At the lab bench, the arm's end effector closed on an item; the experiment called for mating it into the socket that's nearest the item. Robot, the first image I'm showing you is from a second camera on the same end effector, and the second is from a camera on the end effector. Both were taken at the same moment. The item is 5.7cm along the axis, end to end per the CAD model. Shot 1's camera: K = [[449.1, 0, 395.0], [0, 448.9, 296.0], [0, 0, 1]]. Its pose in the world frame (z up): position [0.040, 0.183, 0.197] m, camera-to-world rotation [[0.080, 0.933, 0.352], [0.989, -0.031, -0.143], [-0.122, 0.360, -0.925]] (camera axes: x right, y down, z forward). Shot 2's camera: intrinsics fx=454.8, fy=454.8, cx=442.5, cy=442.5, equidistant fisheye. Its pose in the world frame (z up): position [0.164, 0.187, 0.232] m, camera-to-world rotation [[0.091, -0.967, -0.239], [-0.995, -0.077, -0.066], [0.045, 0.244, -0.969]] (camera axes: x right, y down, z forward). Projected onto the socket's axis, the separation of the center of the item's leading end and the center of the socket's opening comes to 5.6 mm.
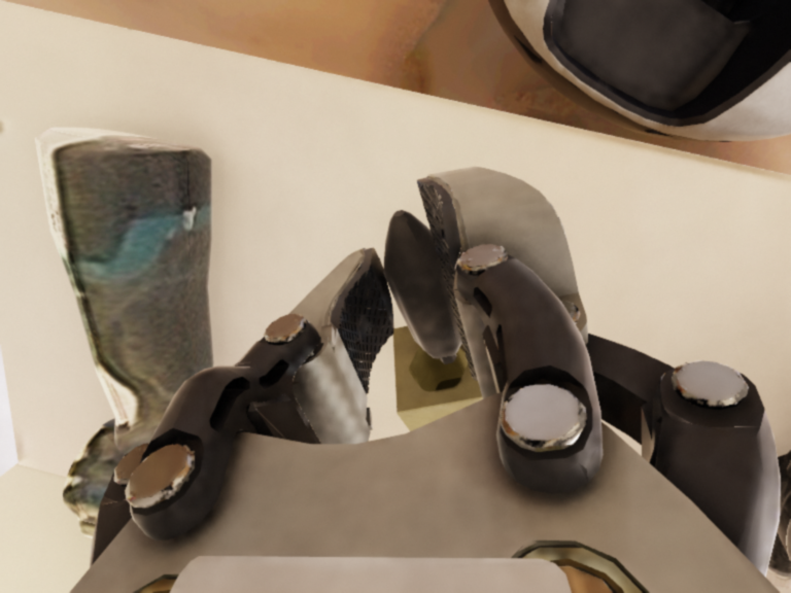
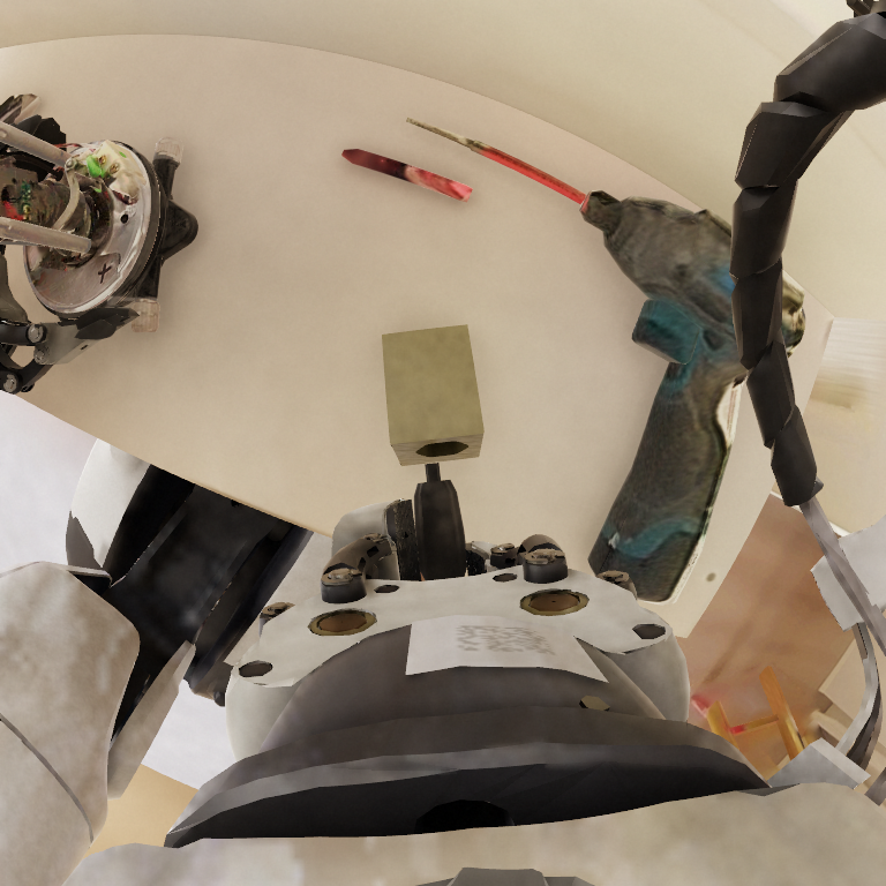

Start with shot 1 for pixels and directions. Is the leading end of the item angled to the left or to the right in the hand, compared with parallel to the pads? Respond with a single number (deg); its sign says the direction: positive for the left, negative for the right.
0
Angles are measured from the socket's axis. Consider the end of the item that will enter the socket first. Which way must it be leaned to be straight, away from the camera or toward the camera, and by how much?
Away from the camera, 11°
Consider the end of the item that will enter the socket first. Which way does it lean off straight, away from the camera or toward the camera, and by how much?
Toward the camera, 11°
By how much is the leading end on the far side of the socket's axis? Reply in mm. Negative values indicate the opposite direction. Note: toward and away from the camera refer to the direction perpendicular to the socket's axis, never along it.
-2.8
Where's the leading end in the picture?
[448, 357]
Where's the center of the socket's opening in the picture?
[438, 364]
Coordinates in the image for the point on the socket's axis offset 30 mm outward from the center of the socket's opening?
[415, 316]
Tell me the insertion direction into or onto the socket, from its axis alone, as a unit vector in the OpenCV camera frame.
[0.30, 0.59, 0.75]
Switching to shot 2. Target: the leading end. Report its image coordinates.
[431, 463]
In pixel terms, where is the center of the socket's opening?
[442, 449]
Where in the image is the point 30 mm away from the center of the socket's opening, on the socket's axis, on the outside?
[451, 524]
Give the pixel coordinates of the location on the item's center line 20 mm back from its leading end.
[437, 514]
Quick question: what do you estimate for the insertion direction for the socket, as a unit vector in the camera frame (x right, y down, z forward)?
[-0.11, -0.95, 0.29]
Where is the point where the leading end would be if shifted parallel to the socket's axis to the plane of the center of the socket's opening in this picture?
[430, 449]
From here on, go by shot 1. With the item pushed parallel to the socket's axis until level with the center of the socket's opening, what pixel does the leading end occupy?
[451, 365]
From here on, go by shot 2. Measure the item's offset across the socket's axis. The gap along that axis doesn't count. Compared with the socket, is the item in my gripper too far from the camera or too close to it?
It's too close to the camera.
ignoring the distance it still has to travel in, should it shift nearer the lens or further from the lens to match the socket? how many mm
further from the lens, 1.6 mm
